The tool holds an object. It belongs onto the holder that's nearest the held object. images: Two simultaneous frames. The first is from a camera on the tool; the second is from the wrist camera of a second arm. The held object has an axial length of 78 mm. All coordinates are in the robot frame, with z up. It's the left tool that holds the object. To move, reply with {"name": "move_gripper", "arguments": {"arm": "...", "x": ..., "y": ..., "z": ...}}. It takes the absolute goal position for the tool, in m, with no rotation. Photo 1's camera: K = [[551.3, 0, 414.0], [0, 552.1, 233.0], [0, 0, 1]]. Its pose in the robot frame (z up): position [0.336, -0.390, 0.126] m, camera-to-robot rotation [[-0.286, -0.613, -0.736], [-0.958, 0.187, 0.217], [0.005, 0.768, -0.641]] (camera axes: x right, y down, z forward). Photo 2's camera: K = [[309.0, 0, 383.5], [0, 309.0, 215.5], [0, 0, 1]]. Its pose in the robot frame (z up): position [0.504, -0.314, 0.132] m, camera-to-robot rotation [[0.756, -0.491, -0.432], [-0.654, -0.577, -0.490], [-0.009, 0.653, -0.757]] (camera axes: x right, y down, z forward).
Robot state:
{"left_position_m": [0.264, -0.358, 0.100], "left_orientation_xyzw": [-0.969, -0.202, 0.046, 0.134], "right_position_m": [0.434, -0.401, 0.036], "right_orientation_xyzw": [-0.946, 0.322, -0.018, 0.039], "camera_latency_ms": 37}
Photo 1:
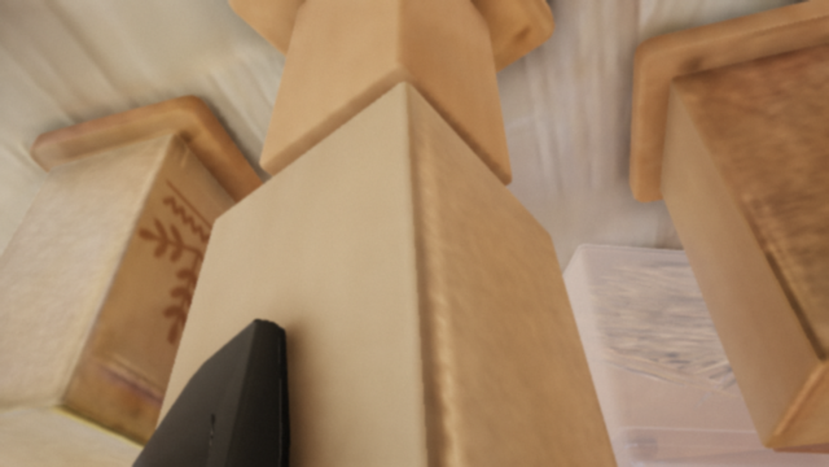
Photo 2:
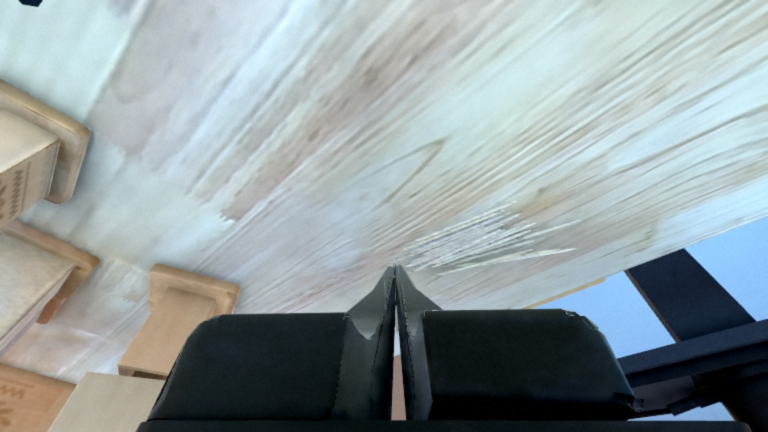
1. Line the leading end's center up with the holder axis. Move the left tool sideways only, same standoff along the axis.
{"name": "move_gripper", "arguments": {"arm": "left", "x": 0.272, "y": -0.361, "z": 0.100}}
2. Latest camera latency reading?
37 ms
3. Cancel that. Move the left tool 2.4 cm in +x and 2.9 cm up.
{"name": "move_gripper", "arguments": {"arm": "left", "x": 0.288, "y": -0.358, "z": 0.129}}
